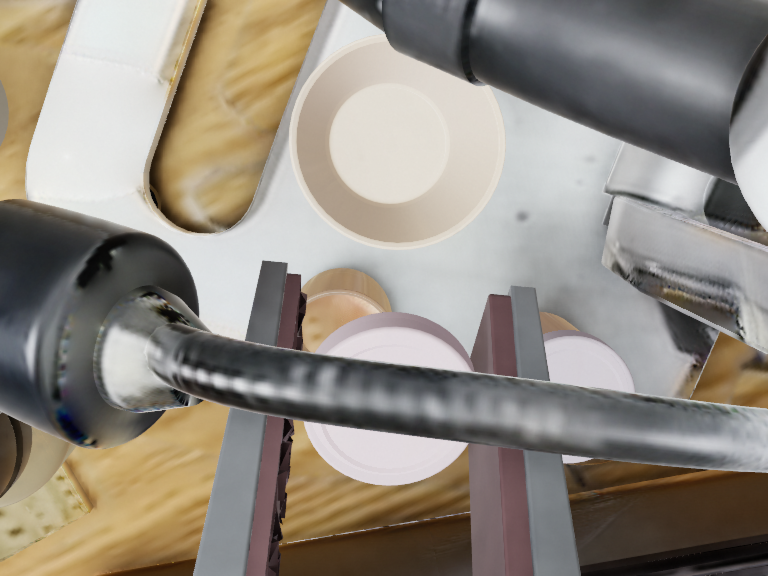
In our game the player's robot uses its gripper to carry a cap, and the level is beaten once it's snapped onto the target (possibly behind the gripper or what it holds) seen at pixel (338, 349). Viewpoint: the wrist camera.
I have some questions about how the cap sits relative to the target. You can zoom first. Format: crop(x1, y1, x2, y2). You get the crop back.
crop(260, 100, 620, 460)
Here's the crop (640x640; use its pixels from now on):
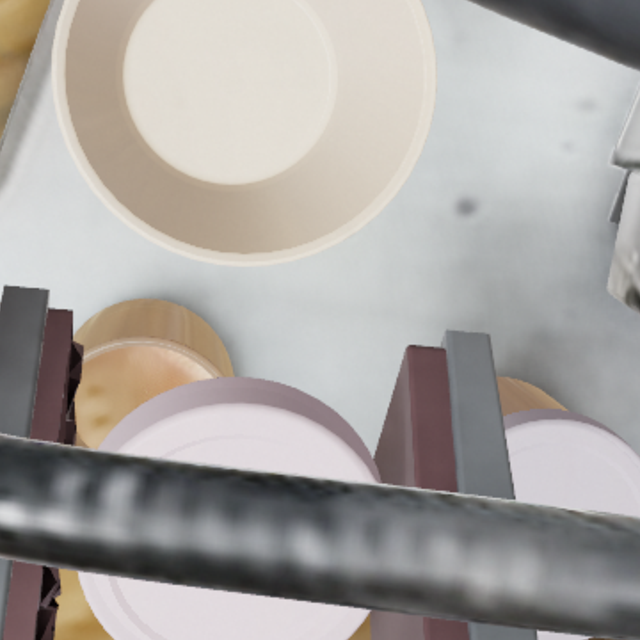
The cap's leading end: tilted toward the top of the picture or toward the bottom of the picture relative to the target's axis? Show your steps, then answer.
Leading end at (231, 517)
10 mm back along its center line: (234, 581)
If it were straight, that would be at (236, 555)
The difference has a component of 26.3 px toward the bottom of the picture
At about 13.63 px/mm, that's 26.3 / 13.63 = 1.9 mm
Its rear end leans asin(1.9 / 10) = 11° that way, so its leading end points toward the top of the picture
So: up
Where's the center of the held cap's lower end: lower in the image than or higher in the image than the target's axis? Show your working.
Leading end at (231, 517), target at (139, 442)
Gap along the axis ≈ 37.5 mm
Pushed straight on, it lands at (215, 415)
Its miss has a component of 26.7 px toward the top of the picture
Scale that way ≈ 9.87 px/mm
Offset = 26.7 / 9.87 = 2.7 mm
So: higher
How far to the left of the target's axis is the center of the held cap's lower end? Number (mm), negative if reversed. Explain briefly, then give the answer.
Leading end at (231, 517), target at (139, 442)
Gap along the axis ≈ 37.5 mm
Pushed straight on, it lands at (215, 415)
Its miss has a component of 76.3 px right
Scale that way ≈ 10.1 px/mm
Offset = 76.3 / 10.1 = 7.6 mm
So: -7.6
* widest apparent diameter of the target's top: 217 px
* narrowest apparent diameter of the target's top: 208 px
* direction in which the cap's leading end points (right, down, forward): [-0.02, -0.35, 0.94]
